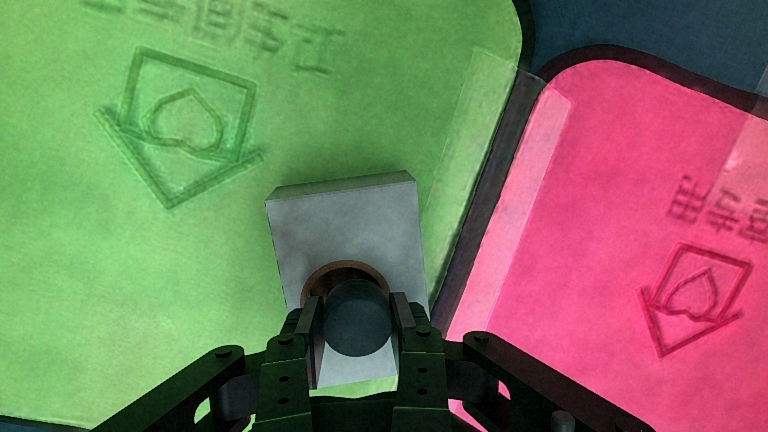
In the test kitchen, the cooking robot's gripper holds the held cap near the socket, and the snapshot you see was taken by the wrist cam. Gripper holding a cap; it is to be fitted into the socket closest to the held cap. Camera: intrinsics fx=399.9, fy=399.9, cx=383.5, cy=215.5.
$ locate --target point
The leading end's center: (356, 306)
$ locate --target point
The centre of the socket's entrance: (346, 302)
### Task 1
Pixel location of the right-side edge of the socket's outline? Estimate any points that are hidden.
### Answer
(384, 300)
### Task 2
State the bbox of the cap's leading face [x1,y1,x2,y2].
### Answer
[324, 278, 388, 333]
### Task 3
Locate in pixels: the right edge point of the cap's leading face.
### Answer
(388, 305)
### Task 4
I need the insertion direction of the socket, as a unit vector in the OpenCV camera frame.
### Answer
[-0.09, -0.26, 0.96]
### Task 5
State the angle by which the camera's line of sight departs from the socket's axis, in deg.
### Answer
27
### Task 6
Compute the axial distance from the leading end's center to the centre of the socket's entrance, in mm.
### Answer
3.5
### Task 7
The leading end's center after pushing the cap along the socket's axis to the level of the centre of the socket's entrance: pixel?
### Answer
(356, 302)
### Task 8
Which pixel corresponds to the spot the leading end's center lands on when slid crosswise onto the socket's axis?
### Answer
(346, 306)
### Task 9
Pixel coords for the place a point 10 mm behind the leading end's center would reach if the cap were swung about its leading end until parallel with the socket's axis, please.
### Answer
(357, 317)
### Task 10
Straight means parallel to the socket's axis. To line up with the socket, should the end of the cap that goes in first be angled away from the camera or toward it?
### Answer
away
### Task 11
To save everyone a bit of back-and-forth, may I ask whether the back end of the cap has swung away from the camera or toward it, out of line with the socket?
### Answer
Away
